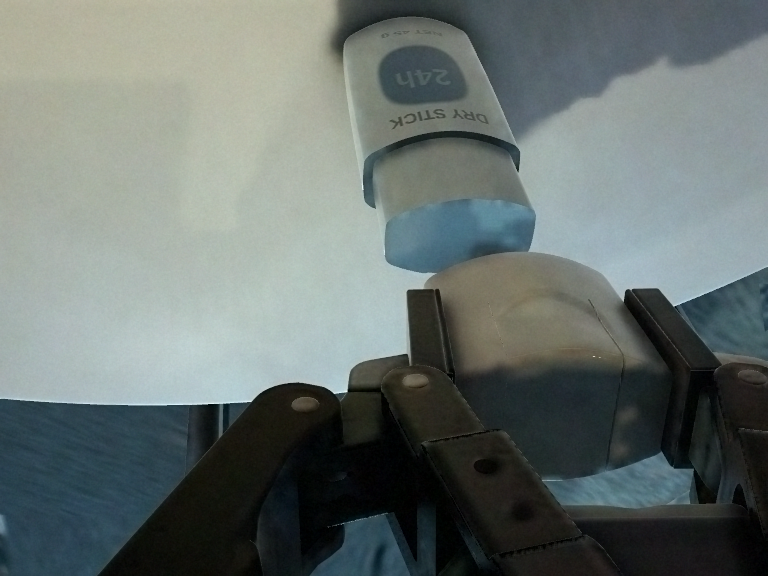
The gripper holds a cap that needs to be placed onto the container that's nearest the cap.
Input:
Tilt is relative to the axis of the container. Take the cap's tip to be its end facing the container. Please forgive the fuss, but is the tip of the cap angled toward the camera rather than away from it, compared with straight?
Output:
No
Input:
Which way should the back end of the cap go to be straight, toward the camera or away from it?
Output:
Away from the camera, by 18.7°.
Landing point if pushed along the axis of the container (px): [492, 245]
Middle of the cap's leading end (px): [514, 308]
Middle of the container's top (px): [460, 238]
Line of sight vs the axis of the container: 42.1°
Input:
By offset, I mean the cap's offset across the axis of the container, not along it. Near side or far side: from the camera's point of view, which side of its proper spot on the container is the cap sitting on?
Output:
Far side
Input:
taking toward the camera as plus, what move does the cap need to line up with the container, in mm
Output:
+5.9 mm
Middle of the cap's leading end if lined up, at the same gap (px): [479, 302]
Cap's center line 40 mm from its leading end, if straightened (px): [561, 448]
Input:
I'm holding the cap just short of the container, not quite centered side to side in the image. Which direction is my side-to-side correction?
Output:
Leftward.
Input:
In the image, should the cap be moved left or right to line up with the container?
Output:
Left
